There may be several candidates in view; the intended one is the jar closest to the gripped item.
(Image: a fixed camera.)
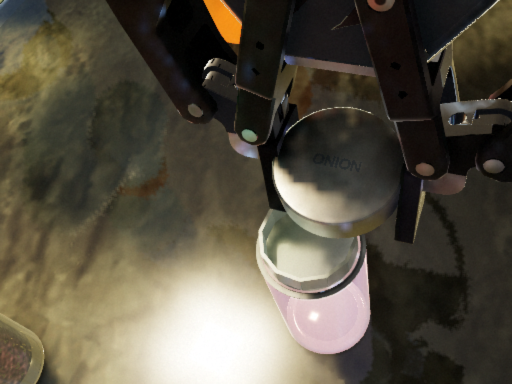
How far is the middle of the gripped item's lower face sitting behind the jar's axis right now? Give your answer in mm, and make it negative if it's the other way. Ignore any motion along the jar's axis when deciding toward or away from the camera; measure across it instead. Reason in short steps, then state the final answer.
Lower end at [340, 179], jar at [307, 234]
Gap along the axis ≈ 23.2 mm
Pushed straight on, it lands at [344, 211]
Its miss has a component of 16.2 px away from the viewer
Scale that way ≈ 2.34 px/mm
Offset = 16.2 / 2.34 = 6.9 mm
Answer: 6.9
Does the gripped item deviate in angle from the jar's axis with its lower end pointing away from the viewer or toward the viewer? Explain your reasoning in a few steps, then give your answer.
Lower end at [340, 179]
10 mm back along its center line: [337, 166]
If it were straight, that would be at [338, 163]
The difference has a component of 2.7 px toward the viewer
At about 2.52 px/mm, that's 2.7 / 2.52 = 1.1 mm
Its tail end leans asin(1.1 / 10) = 6° that way, so its lower end points away from the viewer
Answer: away
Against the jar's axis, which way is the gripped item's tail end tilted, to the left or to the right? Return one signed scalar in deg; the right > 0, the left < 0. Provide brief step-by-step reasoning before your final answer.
Lower end at [340, 179]
10 mm back along its center line: [337, 166]
If it were straight, that would be at [338, 163]
The difference has a component of 1.3 px to the left
At about 3.06 px/mm, that's 1.3 / 3.06 = 0.4 mm
Its tail end leans asin(0.4 / 10) = 2° that way, so its lower end points to the right
Answer: -2
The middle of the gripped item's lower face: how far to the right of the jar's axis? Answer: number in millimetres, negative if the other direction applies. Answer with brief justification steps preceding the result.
Lower end at [340, 179], jar at [307, 234]
Gap along the axis ≈ 23.2 mm
Pushed straight on, it lands at [344, 211]
Its miss has a component of 40.6 px to the right
Scale that way ≈ 2.66 px/mm
Offset = 40.6 / 2.66 = 15.3 mm
Answer: 15.3
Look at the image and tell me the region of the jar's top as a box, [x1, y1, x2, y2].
[258, 192, 356, 281]
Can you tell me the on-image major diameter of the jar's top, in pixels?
99 px
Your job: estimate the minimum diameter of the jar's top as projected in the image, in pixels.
88 px
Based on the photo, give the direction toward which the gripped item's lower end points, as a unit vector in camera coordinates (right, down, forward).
[0.22, 0.41, 0.88]
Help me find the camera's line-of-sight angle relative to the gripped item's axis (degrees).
26°
